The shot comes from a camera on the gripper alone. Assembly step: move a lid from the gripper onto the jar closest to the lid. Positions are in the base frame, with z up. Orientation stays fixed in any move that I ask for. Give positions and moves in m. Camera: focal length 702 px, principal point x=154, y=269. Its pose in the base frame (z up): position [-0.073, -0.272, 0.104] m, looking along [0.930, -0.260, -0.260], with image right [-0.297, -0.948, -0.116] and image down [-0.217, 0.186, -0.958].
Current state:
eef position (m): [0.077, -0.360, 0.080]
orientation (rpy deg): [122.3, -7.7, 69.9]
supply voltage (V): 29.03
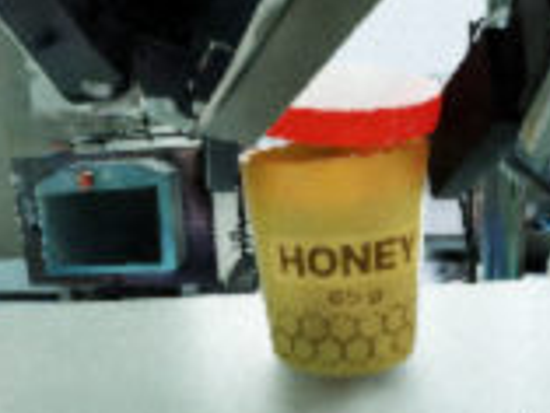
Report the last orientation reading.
[122.3, -7.7, 69.9]

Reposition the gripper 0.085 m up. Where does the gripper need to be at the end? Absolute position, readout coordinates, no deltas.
[0.077, -0.360, 0.165]
